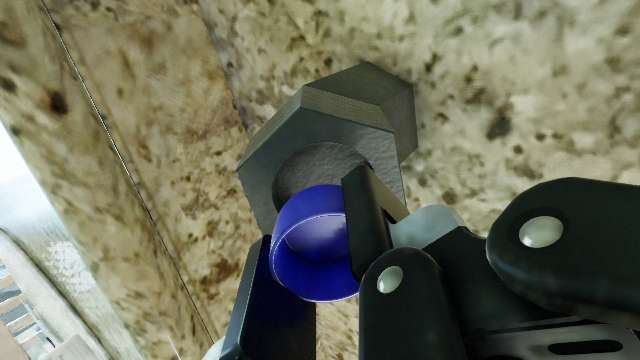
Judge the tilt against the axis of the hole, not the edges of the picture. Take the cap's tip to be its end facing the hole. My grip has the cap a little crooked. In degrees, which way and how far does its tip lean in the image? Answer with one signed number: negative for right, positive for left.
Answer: 3°

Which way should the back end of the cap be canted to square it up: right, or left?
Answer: It should be canted left.

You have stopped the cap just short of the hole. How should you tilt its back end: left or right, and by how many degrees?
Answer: Left, 3°

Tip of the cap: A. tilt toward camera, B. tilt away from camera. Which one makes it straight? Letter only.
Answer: B
